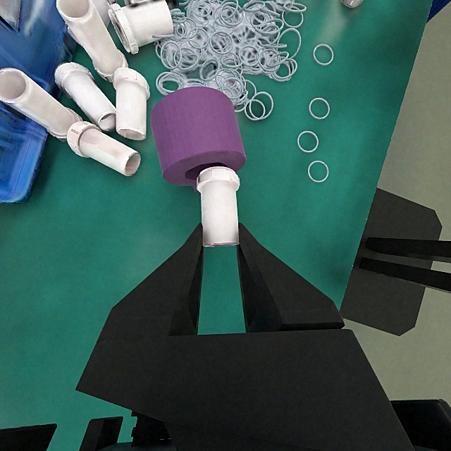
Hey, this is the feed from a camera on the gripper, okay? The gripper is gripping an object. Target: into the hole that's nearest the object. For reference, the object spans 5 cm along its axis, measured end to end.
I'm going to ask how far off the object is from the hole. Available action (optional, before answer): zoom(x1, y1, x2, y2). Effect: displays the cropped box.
zoom(140, 150, 300, 310)
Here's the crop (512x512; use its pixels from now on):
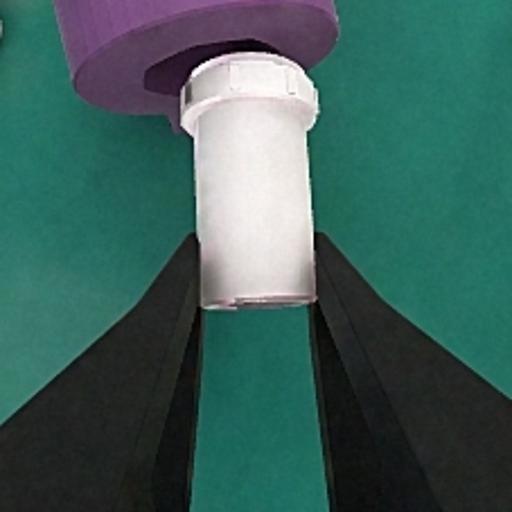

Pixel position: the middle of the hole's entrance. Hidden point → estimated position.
[211, 70]

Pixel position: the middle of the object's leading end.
[247, 81]

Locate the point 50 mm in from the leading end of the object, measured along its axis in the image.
[259, 303]

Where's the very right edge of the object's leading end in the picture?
[306, 77]

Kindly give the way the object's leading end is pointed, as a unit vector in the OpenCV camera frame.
[-0.06, -0.98, 0.18]

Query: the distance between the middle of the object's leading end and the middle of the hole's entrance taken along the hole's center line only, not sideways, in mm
4 mm

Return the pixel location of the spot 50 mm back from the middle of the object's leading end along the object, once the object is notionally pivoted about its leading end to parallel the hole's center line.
[299, 296]

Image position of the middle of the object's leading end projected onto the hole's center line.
[215, 88]

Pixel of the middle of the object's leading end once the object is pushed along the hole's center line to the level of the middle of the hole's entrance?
[243, 63]

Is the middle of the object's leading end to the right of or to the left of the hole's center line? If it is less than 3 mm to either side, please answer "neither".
Right

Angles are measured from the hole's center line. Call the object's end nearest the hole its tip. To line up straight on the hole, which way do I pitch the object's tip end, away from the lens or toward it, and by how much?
Toward the lens, 10°

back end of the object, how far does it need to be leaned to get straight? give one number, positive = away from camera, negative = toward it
+10°

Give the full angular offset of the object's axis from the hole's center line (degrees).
14°
